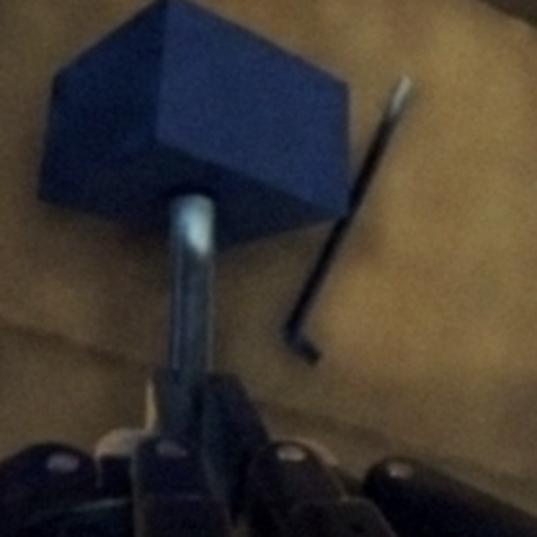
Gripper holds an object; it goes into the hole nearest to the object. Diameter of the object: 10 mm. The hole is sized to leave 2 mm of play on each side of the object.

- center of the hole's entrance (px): [193, 195]
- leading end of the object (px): [192, 202]
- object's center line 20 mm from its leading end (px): [190, 283]
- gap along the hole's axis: 1.1 mm
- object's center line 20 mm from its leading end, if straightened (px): [185, 283]
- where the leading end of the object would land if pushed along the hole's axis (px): [192, 198]
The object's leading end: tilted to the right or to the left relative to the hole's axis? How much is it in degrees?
4° left
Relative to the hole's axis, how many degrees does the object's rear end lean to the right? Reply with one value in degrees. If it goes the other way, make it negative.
4
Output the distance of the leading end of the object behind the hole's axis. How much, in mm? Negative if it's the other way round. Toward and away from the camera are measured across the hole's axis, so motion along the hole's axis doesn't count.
1.8
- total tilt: 4°
